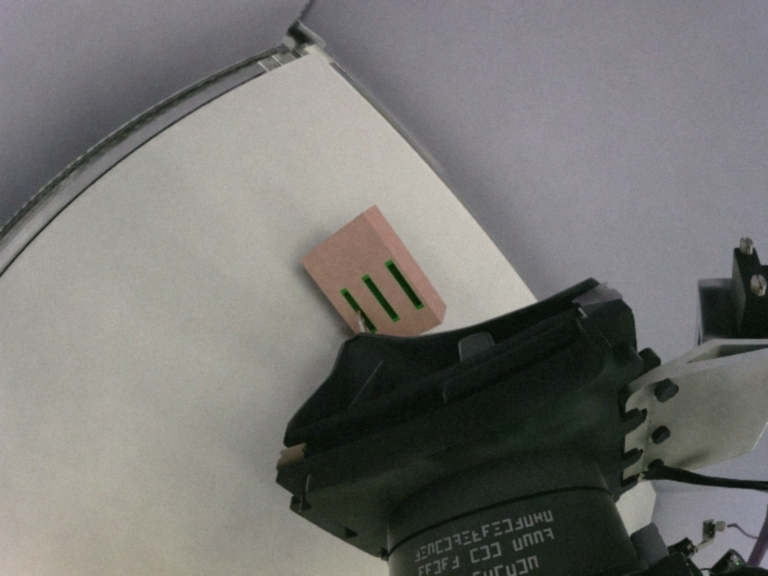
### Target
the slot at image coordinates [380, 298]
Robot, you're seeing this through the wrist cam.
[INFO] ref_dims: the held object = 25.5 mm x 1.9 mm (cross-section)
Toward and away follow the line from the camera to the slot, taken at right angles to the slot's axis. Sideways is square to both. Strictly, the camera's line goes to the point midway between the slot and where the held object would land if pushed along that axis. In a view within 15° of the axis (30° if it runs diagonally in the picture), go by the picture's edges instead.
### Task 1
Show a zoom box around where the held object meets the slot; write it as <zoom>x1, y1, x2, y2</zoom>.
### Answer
<zoom>290, 260, 430, 400</zoom>
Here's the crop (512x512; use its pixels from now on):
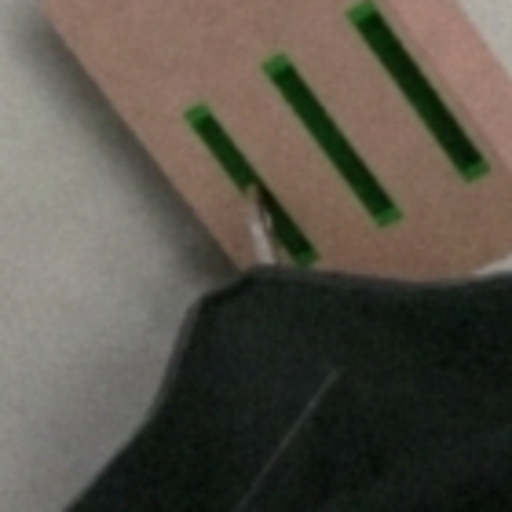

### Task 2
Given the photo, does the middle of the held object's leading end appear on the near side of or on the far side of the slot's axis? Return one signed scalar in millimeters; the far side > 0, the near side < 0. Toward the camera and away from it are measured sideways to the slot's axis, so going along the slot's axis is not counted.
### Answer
15.4

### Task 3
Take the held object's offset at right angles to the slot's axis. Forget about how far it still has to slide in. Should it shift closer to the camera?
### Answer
Yes

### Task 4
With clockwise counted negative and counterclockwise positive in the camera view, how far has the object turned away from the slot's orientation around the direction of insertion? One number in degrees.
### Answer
-22.4°

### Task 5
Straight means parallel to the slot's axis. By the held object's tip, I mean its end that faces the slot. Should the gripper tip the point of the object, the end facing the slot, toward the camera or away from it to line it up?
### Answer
Toward the camera

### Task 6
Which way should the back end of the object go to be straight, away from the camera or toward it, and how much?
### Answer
Away from the camera, 12.2 degrees.

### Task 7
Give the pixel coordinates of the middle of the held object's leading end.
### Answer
(270, 235)

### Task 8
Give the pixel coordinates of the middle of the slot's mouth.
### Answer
(332, 141)

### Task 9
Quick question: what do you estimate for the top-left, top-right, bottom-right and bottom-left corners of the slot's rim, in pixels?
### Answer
(268, 76), (289, 63), (395, 206), (373, 217)

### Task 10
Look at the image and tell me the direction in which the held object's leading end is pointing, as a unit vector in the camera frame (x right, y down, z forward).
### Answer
[-0.11, -0.42, 0.90]

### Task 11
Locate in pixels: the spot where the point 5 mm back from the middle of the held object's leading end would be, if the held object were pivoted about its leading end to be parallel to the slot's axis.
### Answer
(260, 252)

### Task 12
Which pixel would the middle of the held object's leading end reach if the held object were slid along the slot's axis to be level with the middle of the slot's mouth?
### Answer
(287, 210)

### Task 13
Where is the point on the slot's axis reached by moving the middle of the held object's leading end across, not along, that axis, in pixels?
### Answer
(317, 166)
